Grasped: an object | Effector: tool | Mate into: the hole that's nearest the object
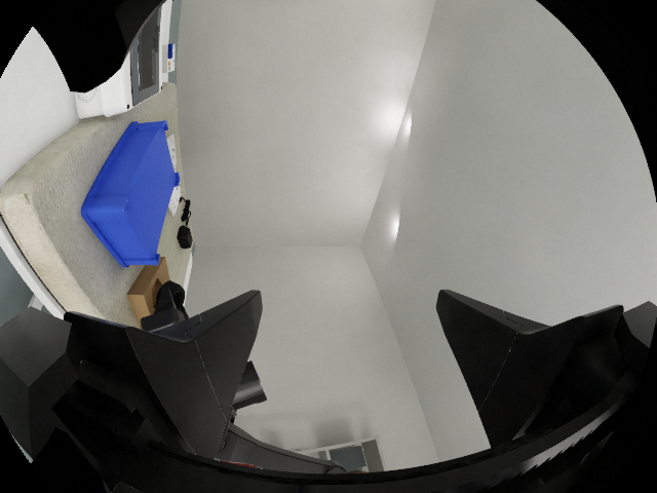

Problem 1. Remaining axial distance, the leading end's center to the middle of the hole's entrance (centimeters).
1.3 cm
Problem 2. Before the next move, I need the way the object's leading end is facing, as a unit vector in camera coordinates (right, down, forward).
[-0.96, -0.29, 0.02]
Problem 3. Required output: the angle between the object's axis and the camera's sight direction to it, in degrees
58°
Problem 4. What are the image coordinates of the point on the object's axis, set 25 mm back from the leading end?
(175, 300)
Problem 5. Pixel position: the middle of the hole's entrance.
(158, 295)
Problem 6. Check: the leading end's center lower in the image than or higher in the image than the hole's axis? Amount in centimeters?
Higher, 0.1 cm
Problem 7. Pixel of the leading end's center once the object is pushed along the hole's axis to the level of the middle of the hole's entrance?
(158, 295)
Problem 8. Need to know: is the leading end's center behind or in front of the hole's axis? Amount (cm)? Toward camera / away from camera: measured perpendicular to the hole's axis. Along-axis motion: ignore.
Unclear from this view: somewhere between 1.0 cm in front and 1.1 cm behind. A closer look or another angle would help.
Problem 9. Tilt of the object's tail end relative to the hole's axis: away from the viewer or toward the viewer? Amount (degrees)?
Toward, 13°
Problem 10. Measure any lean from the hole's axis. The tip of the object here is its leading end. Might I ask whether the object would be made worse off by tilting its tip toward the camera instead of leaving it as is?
No
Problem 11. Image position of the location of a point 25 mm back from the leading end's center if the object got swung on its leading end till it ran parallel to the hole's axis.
(177, 295)
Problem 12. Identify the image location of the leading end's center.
(164, 295)
